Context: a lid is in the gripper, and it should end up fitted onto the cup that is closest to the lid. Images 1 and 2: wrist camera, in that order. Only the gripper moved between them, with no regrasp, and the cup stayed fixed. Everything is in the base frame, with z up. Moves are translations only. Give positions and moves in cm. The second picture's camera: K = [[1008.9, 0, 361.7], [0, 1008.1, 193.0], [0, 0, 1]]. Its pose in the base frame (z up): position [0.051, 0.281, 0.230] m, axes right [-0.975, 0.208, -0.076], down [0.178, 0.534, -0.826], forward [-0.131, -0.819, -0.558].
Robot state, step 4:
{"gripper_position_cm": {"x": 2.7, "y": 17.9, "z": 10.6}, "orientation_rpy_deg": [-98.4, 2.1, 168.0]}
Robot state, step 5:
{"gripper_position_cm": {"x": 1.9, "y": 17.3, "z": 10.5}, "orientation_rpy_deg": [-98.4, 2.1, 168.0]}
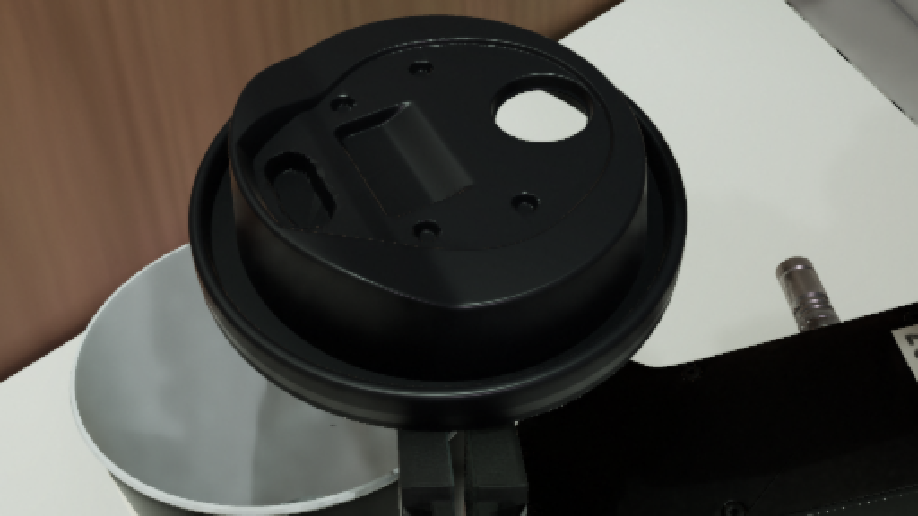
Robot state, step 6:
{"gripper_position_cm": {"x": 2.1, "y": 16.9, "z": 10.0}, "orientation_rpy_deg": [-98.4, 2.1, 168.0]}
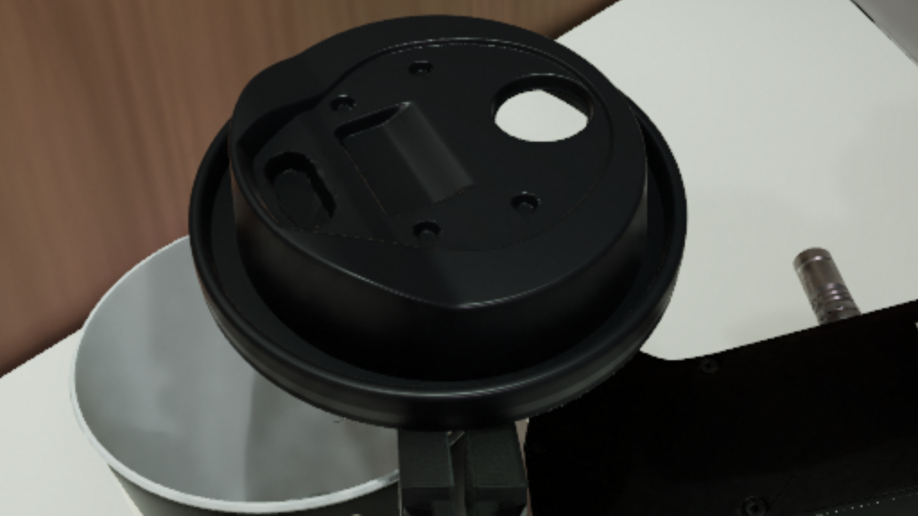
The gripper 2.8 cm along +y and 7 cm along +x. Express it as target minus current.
{"x": 7.0, "y": 2.8, "z": 0.0}
